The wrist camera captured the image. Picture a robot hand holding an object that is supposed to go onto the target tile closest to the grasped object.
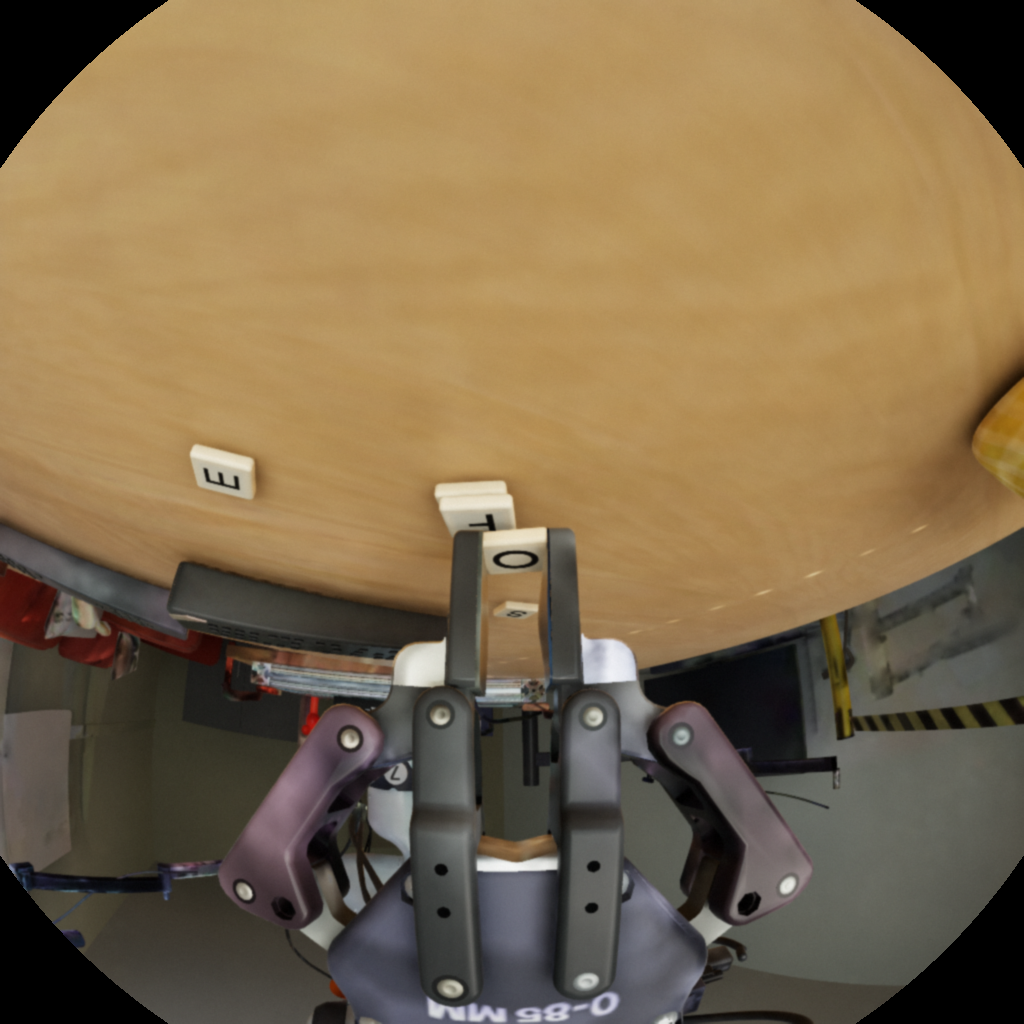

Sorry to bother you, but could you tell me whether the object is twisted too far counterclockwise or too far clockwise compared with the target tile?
Counterclockwise

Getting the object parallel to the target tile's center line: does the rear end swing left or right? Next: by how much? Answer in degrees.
1° right

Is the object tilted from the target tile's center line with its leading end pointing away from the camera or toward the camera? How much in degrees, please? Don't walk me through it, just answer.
4° away

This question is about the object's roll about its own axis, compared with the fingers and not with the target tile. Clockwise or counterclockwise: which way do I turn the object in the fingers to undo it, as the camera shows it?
clockwise

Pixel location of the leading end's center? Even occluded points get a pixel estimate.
(515, 545)

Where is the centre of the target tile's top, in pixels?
(479, 524)

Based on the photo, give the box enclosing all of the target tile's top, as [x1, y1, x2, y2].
[437, 506, 516, 540]

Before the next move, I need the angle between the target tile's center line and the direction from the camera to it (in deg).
64

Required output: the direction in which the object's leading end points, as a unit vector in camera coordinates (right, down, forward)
[0.00, -0.85, 0.52]

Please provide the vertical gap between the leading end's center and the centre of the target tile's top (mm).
6

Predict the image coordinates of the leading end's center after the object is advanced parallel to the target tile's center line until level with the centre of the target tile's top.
(515, 524)
